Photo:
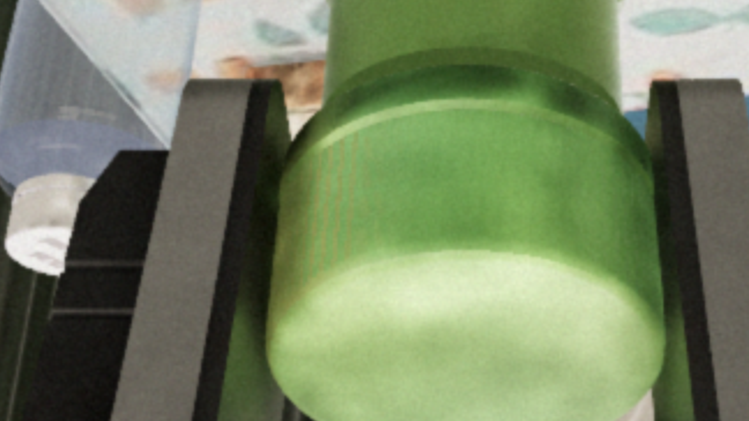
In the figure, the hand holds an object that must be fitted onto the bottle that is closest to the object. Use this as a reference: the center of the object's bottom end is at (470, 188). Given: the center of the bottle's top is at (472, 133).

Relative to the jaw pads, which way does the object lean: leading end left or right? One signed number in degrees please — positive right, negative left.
0
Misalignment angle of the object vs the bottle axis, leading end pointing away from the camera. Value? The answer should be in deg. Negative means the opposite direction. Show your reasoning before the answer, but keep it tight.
If it were straight, the object would be seen about 61° from end-on
It's seen about 52° from end-on
Its back end leans 61 - 52 = 9° toward the camera, so its leading end points away from the camera
Answer: 9
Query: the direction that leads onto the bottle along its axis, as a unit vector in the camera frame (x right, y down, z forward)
[-0.01, -0.84, 0.55]
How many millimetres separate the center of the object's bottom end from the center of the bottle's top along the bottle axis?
5.1 mm
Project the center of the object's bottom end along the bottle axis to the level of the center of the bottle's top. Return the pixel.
(471, 135)
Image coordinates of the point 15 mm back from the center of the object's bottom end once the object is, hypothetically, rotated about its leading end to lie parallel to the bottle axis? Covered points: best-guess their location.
(465, 361)
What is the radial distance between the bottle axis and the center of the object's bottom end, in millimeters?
0.3 mm
